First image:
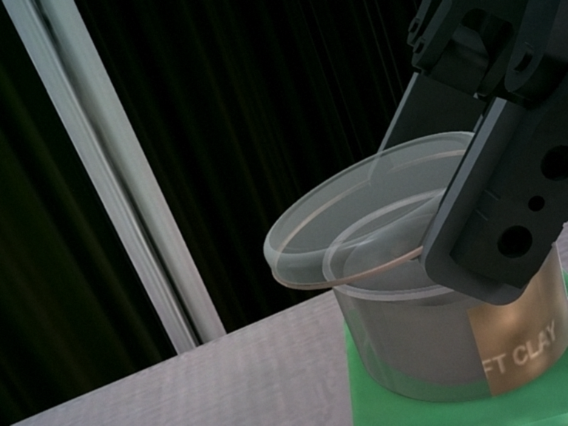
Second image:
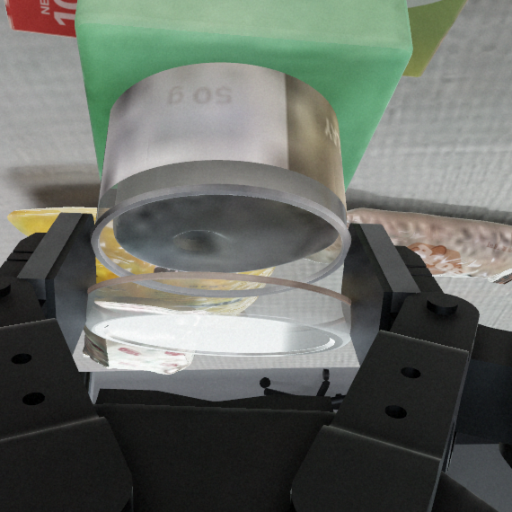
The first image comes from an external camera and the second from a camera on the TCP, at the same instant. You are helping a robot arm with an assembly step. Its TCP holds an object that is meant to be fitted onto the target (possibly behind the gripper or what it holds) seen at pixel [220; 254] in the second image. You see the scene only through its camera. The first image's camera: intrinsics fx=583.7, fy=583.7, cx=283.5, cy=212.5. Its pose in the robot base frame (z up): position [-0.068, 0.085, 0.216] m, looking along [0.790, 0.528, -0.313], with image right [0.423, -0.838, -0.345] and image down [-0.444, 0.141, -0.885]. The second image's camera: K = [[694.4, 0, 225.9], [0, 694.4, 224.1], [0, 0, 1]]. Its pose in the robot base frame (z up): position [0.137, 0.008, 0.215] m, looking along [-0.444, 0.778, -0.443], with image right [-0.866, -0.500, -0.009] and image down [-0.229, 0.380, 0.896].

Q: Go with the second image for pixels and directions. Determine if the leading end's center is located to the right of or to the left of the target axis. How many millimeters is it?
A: Right, 0.1 mm
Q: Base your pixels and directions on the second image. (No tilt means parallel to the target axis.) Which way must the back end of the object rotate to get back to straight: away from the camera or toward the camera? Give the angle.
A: Toward the camera, 8°
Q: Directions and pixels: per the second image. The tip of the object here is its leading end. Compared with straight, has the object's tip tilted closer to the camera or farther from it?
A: Closer to the camera.
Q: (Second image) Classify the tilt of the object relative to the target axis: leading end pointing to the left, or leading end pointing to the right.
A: Right
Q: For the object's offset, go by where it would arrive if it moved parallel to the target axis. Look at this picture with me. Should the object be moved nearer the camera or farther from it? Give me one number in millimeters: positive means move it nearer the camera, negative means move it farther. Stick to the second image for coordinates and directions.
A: +10.3 mm
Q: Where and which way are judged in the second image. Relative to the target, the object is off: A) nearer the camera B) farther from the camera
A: B
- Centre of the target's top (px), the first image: (428, 231)
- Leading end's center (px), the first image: (381, 215)
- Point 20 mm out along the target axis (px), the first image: (407, 160)
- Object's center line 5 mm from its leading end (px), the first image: (373, 199)
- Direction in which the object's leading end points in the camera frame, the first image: [0.47, 0.84, 0.26]
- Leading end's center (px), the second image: (220, 305)
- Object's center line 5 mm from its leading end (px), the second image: (219, 326)
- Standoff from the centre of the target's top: 8.5 mm
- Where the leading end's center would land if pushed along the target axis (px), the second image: (220, 271)
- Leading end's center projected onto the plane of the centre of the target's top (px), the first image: (391, 244)
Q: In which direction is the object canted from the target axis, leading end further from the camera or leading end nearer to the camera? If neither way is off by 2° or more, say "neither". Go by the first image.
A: neither
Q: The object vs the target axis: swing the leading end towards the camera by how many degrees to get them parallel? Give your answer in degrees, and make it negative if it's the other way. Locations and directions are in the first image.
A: -1
